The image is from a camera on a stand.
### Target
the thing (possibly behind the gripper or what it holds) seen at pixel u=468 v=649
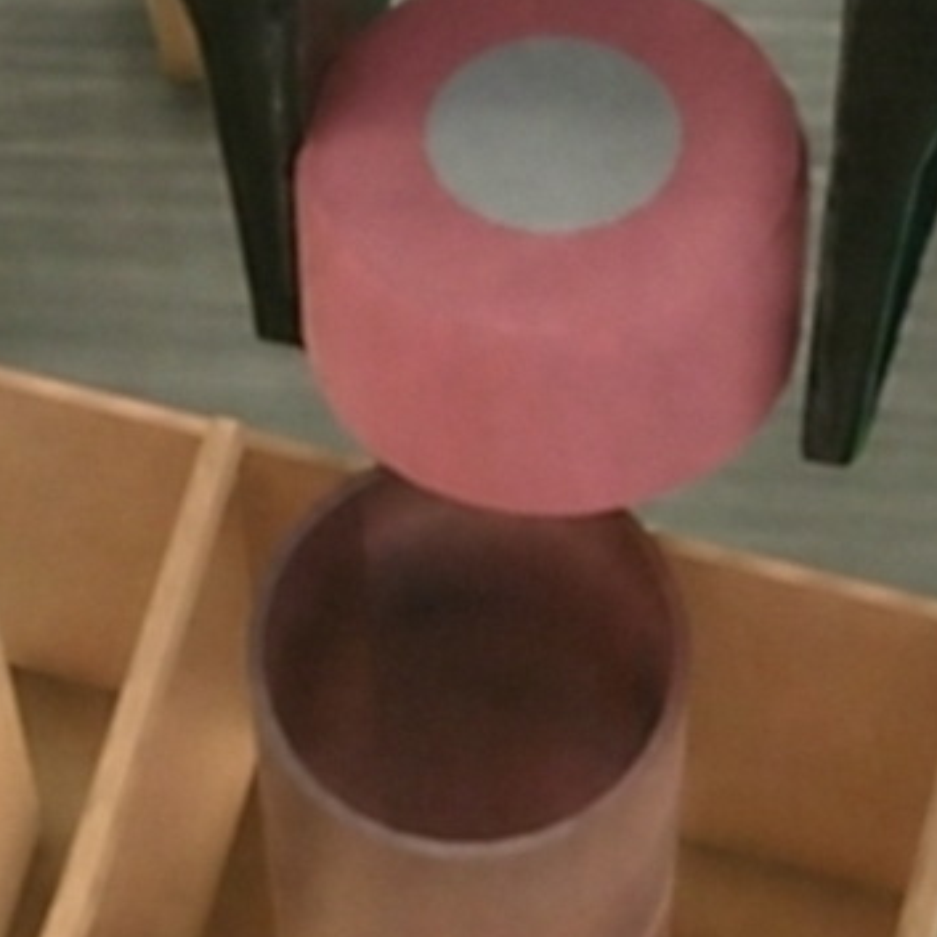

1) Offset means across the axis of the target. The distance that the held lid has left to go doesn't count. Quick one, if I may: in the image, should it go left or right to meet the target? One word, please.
left
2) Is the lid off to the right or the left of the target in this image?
The right
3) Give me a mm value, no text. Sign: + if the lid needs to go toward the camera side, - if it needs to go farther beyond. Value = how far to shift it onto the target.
19.8
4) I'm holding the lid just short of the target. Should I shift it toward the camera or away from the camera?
I should shift it toward the camera.
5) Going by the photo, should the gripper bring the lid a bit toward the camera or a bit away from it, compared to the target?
A bit toward the camera, 19.8 mm.
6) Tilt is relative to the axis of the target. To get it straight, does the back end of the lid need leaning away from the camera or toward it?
Toward the camera
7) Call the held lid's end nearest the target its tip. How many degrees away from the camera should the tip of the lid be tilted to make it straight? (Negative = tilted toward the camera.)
13°
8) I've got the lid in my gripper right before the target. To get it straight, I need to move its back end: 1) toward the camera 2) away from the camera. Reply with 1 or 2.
1
